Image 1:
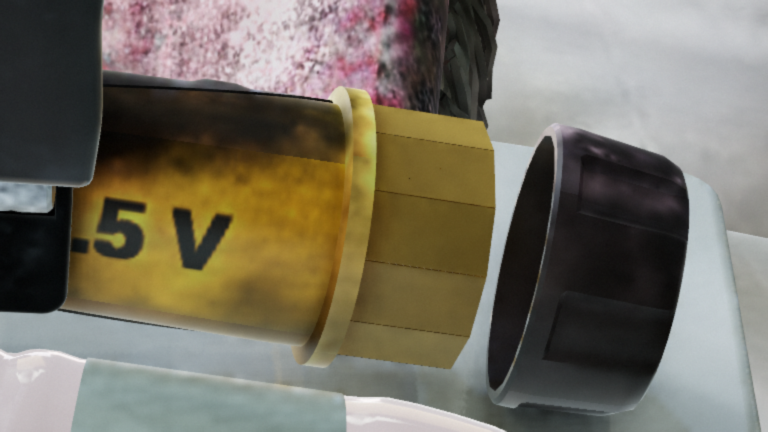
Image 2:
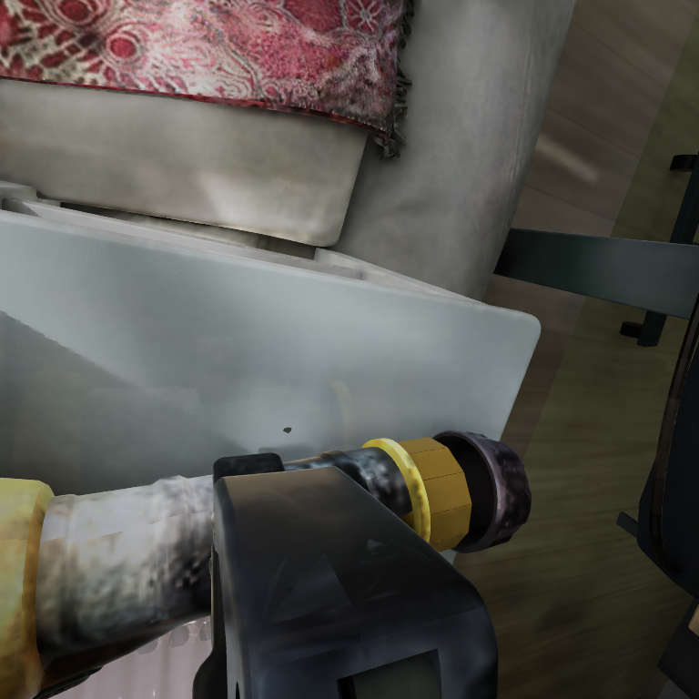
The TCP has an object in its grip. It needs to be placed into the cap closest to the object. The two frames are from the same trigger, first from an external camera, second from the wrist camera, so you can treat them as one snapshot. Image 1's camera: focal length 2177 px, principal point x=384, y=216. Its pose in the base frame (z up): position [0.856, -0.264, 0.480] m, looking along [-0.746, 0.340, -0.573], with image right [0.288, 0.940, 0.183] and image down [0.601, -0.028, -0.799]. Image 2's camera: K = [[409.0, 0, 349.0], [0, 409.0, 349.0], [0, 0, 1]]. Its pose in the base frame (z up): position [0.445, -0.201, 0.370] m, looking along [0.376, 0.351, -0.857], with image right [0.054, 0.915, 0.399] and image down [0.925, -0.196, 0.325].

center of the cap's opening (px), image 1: x=520, y=262
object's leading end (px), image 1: x=458, y=245
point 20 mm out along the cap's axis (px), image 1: x=412, y=239
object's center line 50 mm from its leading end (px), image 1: x=185, y=206
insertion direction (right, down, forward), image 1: [0.97, 0.21, 0.08]
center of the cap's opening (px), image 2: x=451, y=489
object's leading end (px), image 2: x=433, y=490
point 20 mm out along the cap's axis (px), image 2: x=416, y=491
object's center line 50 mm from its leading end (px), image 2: x=328, y=514
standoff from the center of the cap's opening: 11.6 mm
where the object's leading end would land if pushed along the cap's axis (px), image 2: x=452, y=489
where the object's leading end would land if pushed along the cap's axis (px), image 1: x=521, y=259
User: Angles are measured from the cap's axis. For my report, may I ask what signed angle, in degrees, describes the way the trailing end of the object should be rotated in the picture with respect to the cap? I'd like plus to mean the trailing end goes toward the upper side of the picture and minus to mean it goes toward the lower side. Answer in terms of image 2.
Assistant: +7°
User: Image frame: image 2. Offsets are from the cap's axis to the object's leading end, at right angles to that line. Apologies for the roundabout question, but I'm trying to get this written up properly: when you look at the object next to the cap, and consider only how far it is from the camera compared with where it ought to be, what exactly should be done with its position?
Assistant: Move it farther from the camera
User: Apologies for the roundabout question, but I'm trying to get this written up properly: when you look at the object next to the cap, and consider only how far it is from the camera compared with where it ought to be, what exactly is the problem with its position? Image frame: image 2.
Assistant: It's too close to the camera
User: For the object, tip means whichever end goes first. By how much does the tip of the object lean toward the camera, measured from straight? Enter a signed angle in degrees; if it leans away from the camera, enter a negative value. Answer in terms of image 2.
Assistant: 4°
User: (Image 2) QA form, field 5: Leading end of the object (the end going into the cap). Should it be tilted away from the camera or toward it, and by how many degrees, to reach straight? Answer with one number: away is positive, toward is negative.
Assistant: 4°
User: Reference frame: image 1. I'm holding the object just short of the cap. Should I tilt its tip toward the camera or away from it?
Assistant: Toward the camera.
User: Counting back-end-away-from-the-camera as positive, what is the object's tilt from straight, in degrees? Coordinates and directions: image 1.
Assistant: -7 degrees
